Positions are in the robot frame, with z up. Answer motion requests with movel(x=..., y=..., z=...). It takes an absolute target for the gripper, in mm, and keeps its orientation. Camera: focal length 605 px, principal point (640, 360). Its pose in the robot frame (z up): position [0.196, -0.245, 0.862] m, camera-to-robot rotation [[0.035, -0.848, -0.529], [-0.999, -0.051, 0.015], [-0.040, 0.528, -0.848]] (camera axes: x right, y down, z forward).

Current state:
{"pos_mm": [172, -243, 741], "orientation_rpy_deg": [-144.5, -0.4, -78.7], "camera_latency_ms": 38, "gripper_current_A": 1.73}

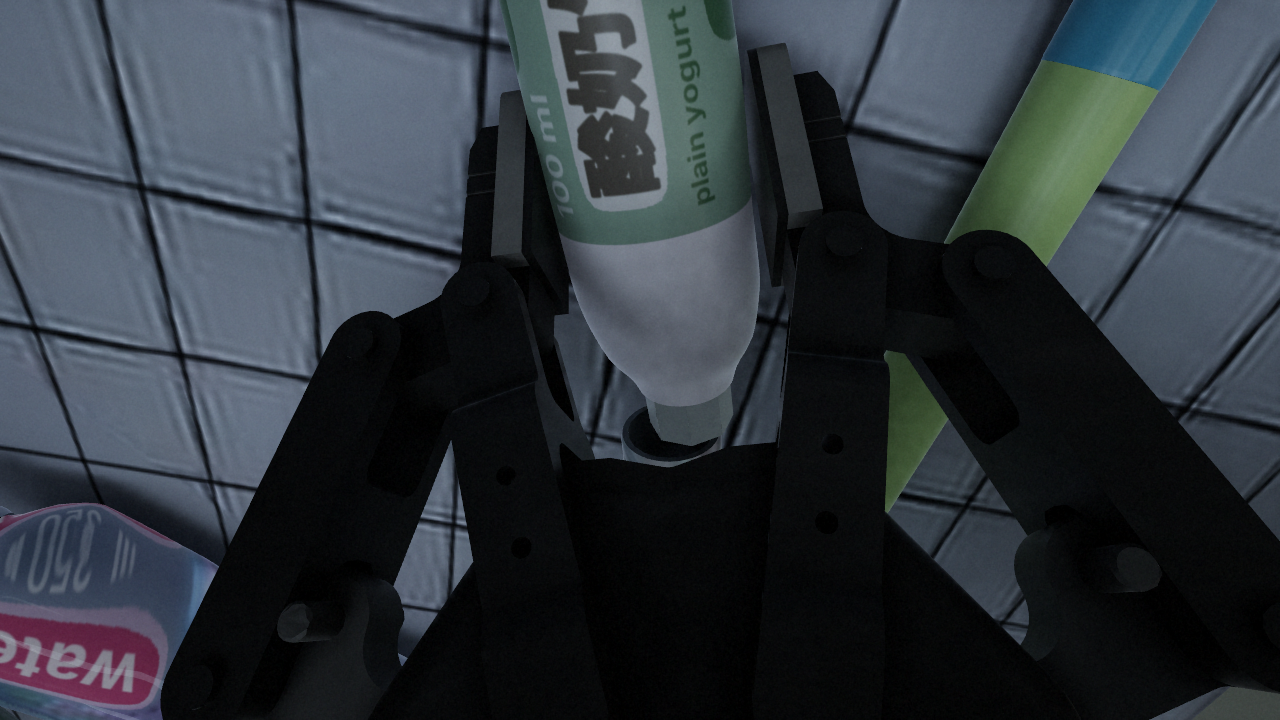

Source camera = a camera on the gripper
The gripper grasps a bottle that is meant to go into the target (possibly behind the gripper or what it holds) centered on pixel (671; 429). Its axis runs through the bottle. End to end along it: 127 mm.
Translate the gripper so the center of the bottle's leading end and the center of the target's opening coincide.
movel(x=166, y=-238, z=739)
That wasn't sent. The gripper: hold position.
movel(x=172, y=-243, z=741)
